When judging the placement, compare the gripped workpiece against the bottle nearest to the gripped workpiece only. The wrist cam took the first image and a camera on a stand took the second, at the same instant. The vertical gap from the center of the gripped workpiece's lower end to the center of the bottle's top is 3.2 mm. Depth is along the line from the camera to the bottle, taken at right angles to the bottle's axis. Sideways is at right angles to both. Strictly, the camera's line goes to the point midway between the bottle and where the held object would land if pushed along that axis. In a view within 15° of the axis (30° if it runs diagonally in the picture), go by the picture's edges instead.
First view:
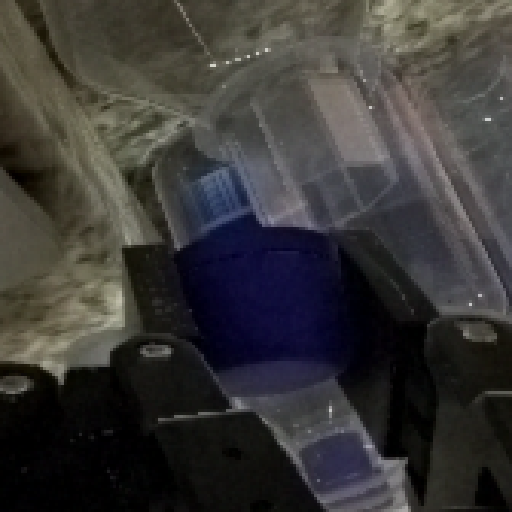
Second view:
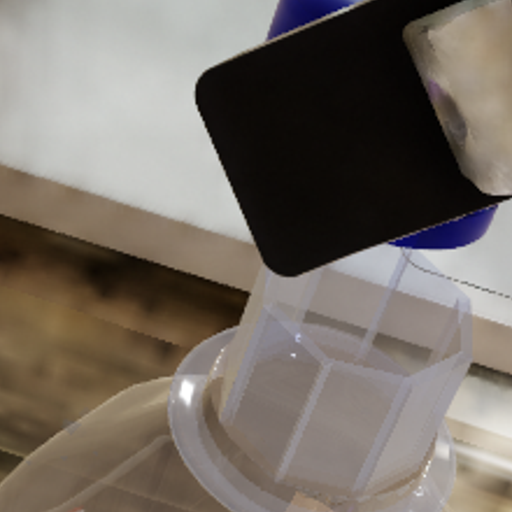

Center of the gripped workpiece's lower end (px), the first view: [248, 261]
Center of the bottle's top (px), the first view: [328, 200]
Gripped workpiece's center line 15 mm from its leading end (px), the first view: [259, 346]
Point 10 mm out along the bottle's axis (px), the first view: [352, 253]
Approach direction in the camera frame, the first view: [-0.27, -0.89, 0.37]
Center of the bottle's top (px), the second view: [370, 302]
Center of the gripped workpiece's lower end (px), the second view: [361, 178]
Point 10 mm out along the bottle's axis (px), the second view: [401, 230]
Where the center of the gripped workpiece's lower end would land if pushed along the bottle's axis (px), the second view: [352, 201]
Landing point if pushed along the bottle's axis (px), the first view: [241, 245]

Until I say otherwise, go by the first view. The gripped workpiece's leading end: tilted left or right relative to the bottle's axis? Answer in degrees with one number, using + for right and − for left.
13

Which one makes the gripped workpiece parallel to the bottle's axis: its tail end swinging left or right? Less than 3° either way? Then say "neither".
Right

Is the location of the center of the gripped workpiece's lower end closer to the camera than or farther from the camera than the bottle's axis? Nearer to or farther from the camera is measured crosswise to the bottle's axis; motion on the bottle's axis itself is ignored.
Farther

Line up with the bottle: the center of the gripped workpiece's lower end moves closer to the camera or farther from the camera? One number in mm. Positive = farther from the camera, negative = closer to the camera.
-3.5
